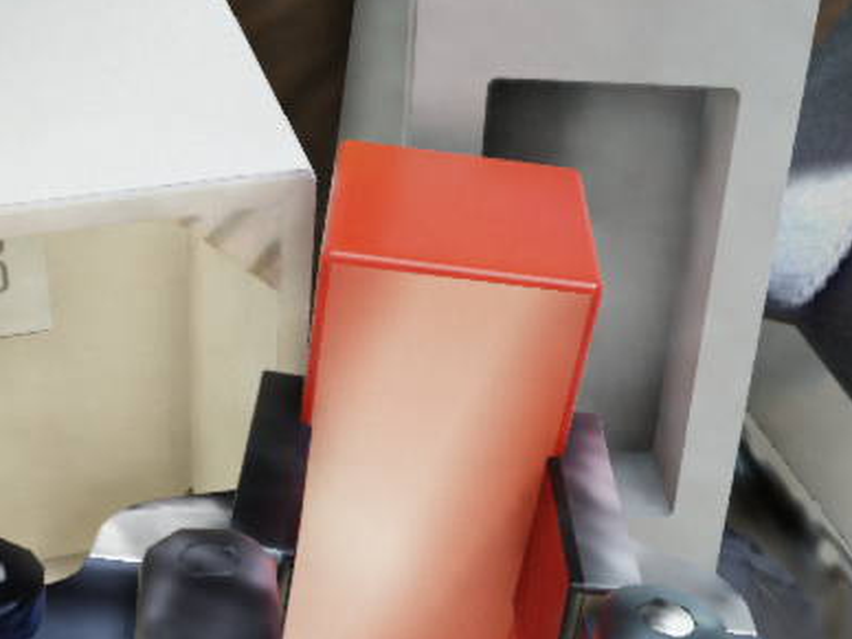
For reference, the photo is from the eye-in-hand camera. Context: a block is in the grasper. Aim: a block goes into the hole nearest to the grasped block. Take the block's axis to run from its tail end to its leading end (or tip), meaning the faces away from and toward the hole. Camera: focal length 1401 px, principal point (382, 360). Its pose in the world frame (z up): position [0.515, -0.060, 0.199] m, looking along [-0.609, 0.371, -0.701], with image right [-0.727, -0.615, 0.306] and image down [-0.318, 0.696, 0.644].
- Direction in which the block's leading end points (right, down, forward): [0.02, -0.53, 0.85]
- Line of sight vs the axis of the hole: 25°
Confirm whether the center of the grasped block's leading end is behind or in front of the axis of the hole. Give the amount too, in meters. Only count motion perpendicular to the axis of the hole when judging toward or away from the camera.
0.0018 m behind
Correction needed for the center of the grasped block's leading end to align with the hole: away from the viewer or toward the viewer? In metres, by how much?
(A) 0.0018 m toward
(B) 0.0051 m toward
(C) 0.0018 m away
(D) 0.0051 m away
A
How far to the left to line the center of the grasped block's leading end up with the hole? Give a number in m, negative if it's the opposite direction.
-0.0219
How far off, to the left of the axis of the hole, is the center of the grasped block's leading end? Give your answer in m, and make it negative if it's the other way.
0.0219
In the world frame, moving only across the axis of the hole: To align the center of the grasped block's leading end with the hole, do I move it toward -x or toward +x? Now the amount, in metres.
0.0123 m -x
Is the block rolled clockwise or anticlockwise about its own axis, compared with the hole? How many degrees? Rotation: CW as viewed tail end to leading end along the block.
5° clockwise
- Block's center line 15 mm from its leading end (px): (424, 427)
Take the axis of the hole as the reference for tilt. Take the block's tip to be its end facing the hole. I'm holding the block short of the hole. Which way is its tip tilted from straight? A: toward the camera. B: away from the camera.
A
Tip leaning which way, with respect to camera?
Toward the camera.
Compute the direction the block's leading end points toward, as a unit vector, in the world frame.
[-0.36, -0.07, -0.93]
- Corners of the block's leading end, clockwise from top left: (339, 133), (581, 165), (494, 551), (289, 527)
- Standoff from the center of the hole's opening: 0.0032 m
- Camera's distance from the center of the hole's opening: 18.4 cm
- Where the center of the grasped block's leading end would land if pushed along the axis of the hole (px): (423, 350)
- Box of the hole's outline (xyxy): [453, 75, 742, 518]
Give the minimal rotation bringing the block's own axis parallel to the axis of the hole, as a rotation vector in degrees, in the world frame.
[4, 3, -2]
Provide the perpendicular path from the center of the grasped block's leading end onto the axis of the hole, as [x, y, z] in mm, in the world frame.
[-12.3, -17.4, 5.3]
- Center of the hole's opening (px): (587, 313)
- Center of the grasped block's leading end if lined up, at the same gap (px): (590, 324)
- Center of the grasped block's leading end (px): (423, 361)
